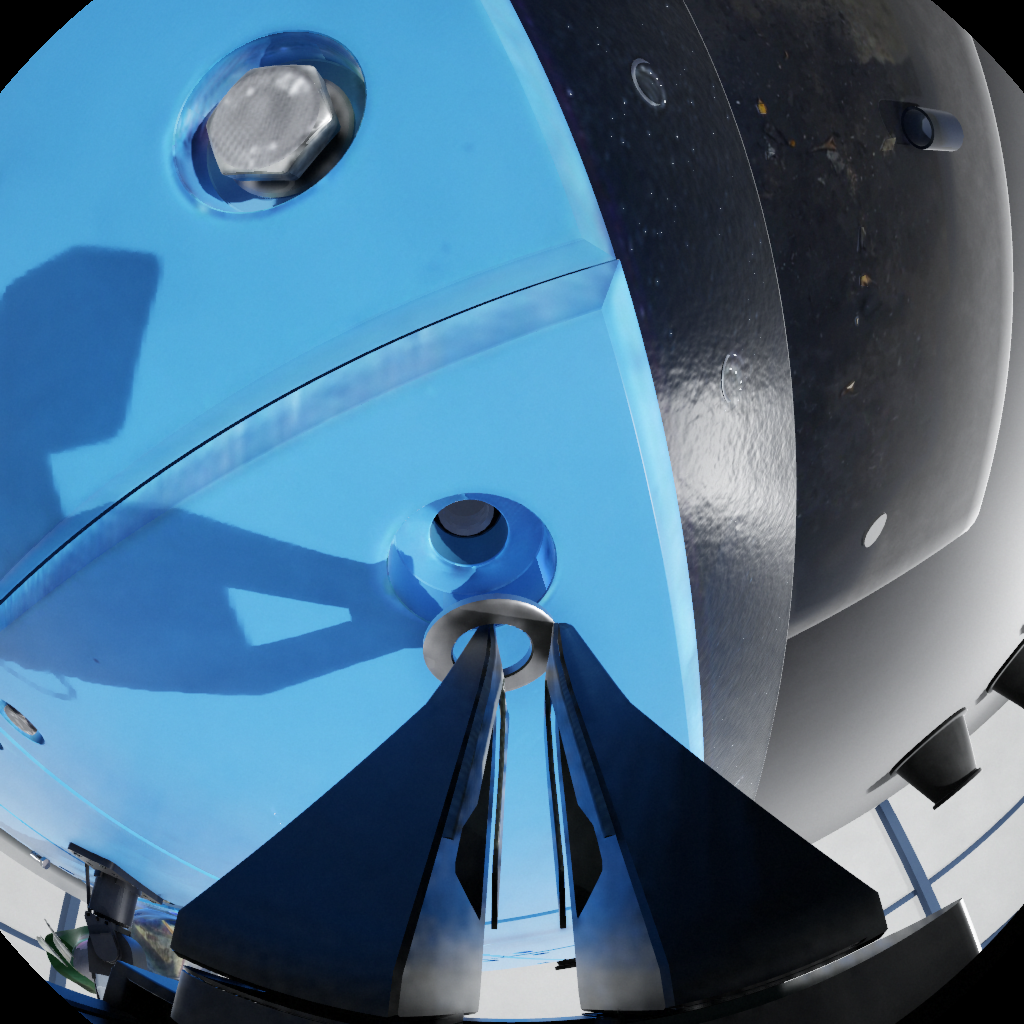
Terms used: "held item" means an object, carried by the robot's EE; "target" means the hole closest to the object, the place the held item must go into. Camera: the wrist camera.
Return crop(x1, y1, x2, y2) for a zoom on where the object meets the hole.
crop(300, 420, 650, 770)
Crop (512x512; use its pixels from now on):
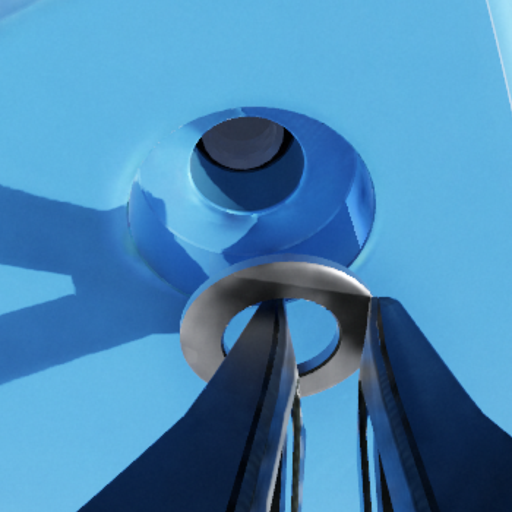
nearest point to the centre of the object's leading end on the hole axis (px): (259, 286)

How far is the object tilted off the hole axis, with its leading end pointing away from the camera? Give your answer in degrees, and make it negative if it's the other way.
1

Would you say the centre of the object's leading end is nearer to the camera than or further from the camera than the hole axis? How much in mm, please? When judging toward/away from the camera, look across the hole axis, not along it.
further, 9.2 mm
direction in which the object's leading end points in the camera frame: [-0.13, -0.48, 0.87]

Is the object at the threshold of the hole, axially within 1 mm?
no
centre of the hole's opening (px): (252, 218)

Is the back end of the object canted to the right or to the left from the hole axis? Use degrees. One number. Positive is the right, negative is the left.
0
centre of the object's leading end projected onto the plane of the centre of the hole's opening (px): (271, 260)
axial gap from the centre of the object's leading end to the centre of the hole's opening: 16.1 mm
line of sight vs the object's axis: 46 degrees
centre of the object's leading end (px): (280, 328)
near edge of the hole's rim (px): (239, 108)
